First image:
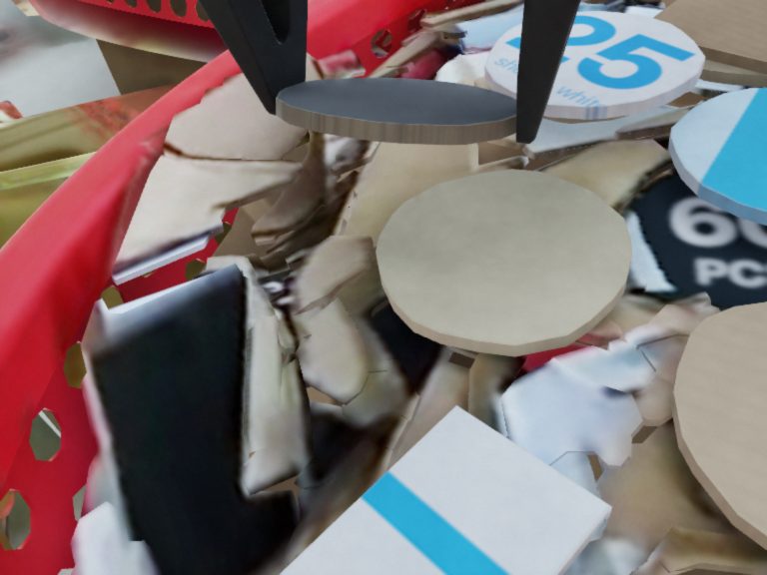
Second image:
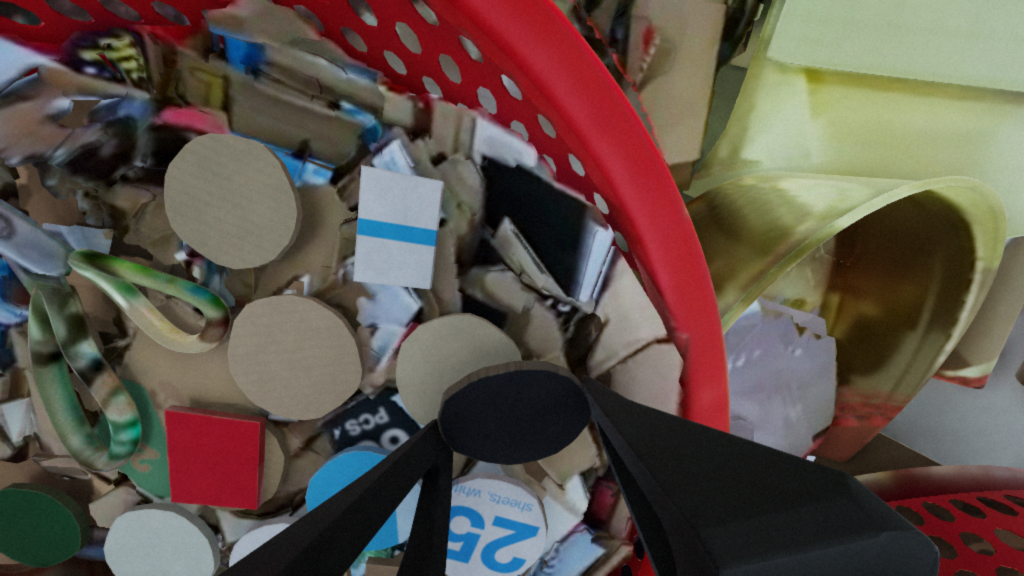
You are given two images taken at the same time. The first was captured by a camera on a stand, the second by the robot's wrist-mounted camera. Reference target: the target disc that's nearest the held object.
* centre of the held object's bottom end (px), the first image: [400, 114]
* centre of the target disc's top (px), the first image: [501, 245]
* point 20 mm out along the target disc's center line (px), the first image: [501, 176]
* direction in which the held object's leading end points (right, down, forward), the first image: [-0.04, 0.90, 0.44]
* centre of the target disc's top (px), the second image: [459, 378]
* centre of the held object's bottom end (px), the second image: [514, 413]
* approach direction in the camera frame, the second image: [-0.03, -0.18, 0.98]
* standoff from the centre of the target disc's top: 29.6 mm
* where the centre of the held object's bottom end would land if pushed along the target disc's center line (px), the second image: [512, 375]
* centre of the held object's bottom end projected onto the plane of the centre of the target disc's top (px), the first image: [413, 217]

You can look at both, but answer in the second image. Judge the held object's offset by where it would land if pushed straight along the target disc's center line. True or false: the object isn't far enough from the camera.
True

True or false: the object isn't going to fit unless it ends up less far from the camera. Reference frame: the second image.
False

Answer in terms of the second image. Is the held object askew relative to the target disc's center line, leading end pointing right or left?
left

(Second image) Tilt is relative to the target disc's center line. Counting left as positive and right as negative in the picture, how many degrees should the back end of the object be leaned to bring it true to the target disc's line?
5.9°

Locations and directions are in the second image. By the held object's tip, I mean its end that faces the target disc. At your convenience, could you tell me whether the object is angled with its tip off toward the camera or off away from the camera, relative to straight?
Toward

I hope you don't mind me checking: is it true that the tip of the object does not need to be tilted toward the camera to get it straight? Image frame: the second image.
Yes

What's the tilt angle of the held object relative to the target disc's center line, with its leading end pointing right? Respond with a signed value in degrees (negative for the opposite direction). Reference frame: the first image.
-8.8

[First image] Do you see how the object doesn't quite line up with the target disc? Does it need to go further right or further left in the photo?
It needs to go further right.
